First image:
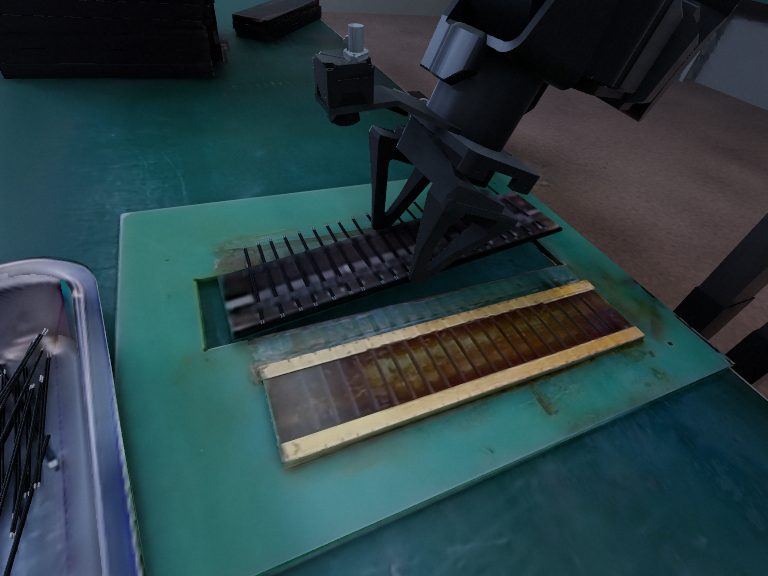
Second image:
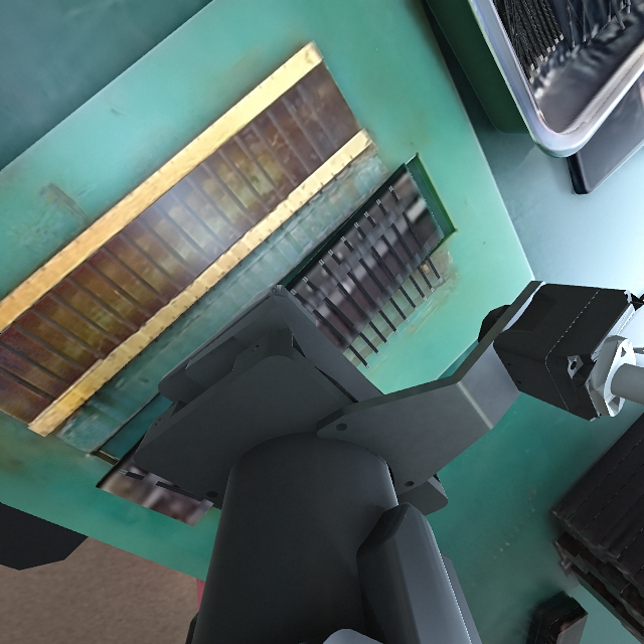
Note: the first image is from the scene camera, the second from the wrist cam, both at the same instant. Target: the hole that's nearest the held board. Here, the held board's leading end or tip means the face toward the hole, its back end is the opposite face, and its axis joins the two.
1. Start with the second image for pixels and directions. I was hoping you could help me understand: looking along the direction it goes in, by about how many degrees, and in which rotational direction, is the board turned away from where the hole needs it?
2° counterclockwise

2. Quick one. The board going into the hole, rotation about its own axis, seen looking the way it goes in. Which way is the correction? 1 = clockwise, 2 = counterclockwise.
1

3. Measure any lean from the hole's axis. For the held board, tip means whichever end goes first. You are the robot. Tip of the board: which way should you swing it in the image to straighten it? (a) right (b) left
a

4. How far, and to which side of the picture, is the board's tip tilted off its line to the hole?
6° to the left

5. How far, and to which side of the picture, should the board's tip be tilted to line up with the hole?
6° to the right

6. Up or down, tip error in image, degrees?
Down 2°

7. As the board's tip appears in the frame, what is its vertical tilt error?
Tip tilted down
